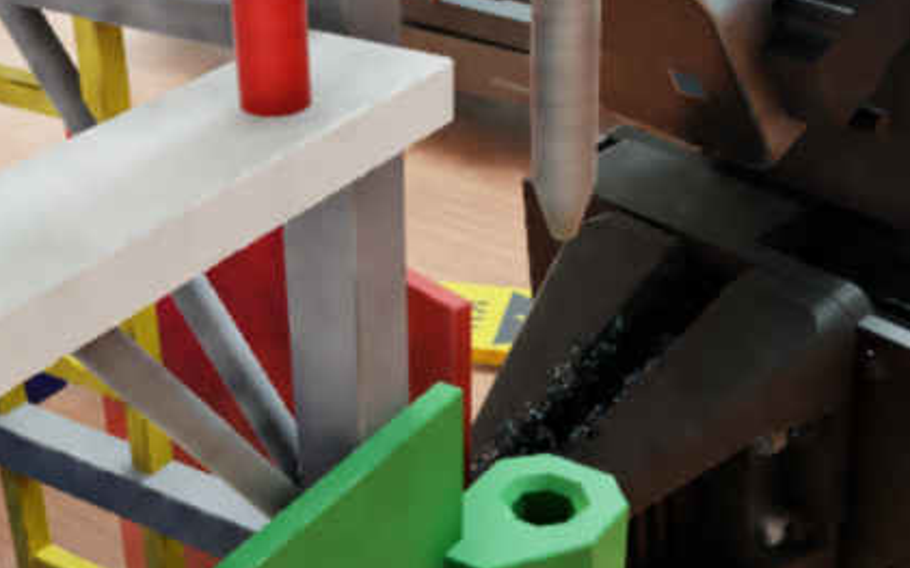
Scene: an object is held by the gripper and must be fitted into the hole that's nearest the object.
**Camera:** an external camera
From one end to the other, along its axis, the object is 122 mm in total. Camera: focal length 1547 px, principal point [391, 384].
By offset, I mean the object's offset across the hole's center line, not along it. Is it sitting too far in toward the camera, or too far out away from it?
Too far in toward the camera
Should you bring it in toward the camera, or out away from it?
Out away from it
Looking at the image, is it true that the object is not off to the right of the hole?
No
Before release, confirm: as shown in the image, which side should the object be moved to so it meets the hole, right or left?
Left
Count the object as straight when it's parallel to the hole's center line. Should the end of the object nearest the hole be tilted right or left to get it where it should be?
left
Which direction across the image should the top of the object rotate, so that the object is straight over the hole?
Right
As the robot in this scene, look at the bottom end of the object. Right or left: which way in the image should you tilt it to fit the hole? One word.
left
